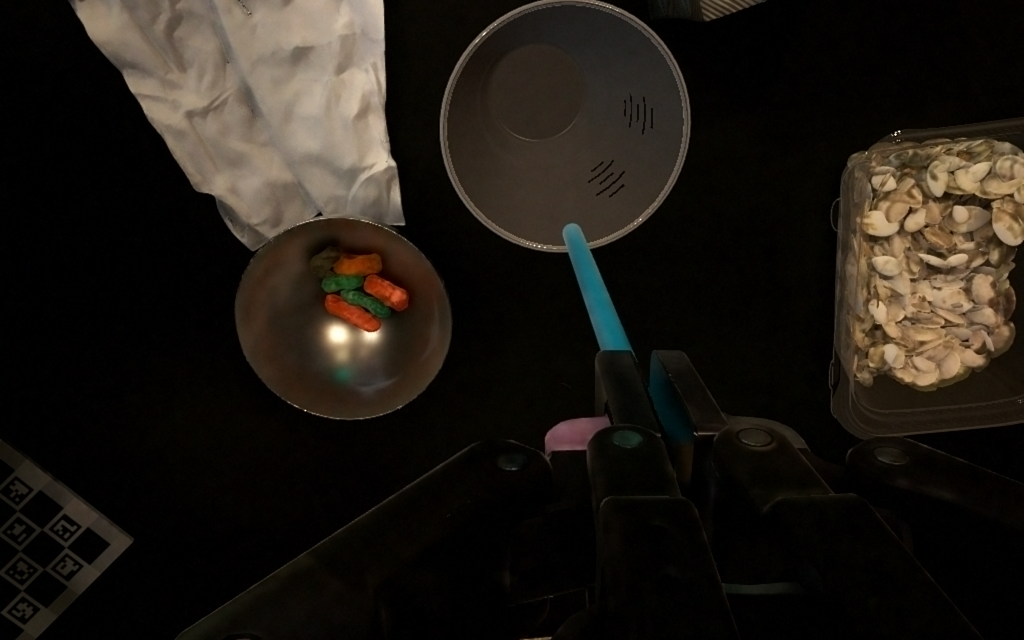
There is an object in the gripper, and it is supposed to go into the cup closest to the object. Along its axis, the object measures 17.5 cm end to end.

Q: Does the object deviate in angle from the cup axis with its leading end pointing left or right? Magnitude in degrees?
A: 0°
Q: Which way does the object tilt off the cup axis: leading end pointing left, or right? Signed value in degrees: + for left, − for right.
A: 0
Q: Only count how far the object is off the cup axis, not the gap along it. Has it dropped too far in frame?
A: Yes
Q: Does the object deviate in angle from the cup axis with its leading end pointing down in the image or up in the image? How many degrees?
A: 1° up
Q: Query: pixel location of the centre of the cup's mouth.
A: (565, 131)
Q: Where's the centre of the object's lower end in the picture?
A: (571, 231)
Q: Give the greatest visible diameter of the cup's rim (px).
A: 246
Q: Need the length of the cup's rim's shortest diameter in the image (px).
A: 236
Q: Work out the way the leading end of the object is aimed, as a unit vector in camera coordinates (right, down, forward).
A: [-0.03, -0.36, 0.93]
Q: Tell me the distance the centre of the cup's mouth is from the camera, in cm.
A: 32.5 cm
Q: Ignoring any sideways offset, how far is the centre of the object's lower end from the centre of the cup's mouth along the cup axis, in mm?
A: Unclear from nearly end-on: probably 19 to 53 mm. A side view would help.
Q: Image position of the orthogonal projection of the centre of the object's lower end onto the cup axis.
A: (573, 142)
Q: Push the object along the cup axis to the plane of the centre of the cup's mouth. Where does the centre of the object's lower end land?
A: (564, 214)
